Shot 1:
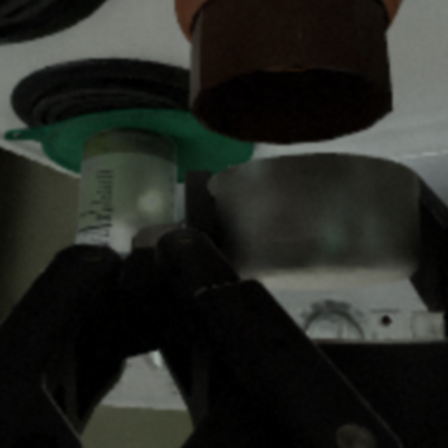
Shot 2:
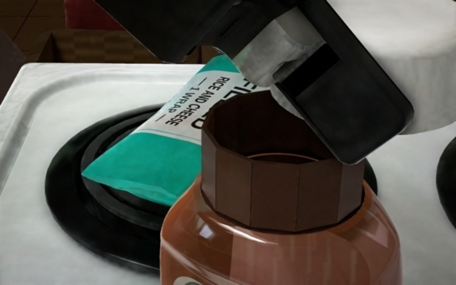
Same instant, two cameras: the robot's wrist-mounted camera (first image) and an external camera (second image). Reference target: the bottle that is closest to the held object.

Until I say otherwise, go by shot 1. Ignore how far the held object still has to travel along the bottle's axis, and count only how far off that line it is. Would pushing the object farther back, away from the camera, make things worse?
Yes
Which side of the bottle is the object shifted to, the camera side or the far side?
The far side, 21.7 mm.
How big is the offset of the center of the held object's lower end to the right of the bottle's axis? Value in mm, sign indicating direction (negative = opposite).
3.9
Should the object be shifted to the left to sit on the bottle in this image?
Yes
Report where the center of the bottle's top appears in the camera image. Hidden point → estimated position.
(290, 111)
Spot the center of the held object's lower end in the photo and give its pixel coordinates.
(308, 185)
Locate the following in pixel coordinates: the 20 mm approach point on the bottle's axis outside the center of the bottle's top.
(292, 193)
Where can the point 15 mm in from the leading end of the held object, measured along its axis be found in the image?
(312, 243)
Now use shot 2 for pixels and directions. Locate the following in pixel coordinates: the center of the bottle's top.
(285, 124)
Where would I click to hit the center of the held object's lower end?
(368, 90)
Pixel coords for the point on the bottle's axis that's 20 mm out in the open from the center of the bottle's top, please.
(289, 59)
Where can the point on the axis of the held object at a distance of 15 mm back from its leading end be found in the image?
(373, 39)
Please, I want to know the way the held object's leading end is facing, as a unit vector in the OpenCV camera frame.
[-0.02, 0.88, 0.47]
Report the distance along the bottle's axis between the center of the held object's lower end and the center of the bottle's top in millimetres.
12.1 mm
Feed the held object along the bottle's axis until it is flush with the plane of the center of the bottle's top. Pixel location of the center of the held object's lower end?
(364, 129)
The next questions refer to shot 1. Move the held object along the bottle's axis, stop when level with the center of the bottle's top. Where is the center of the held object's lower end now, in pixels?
(307, 142)
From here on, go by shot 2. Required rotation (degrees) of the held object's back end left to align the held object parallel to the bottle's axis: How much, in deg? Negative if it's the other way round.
0
